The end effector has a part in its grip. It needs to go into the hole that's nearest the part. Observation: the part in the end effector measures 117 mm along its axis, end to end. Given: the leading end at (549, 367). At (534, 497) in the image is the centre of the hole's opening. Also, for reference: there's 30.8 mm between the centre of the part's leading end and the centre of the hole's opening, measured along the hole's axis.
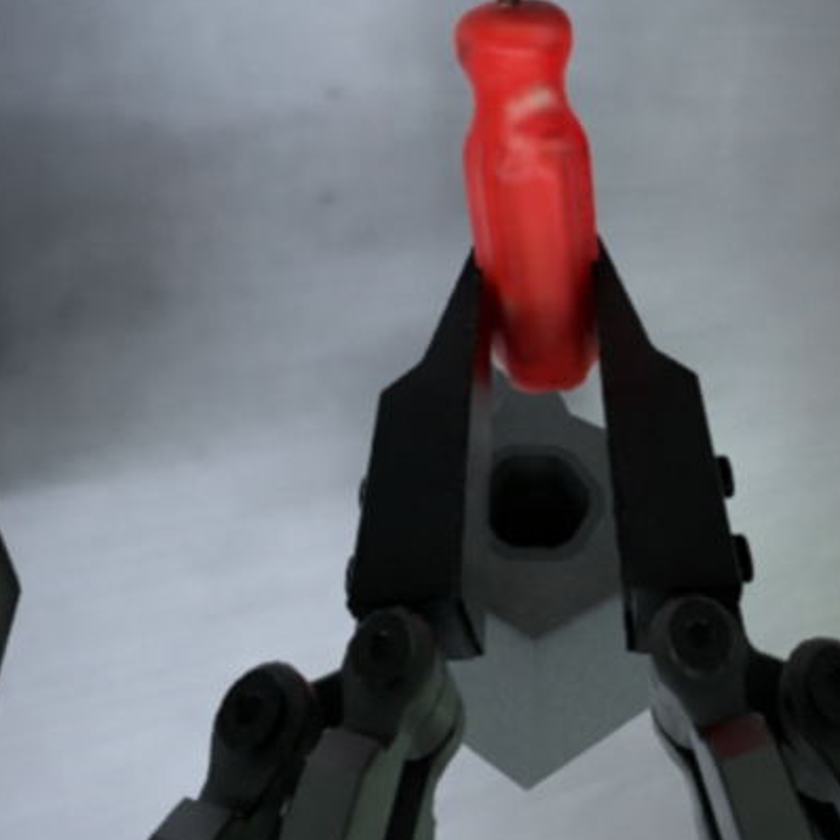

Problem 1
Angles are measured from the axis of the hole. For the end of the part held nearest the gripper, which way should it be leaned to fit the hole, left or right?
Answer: right
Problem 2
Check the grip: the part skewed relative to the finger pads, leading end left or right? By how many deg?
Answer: 0°
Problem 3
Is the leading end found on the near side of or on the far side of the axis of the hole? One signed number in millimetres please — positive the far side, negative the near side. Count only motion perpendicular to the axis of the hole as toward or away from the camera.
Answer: +0.6
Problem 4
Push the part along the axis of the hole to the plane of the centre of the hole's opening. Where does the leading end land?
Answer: (542, 495)
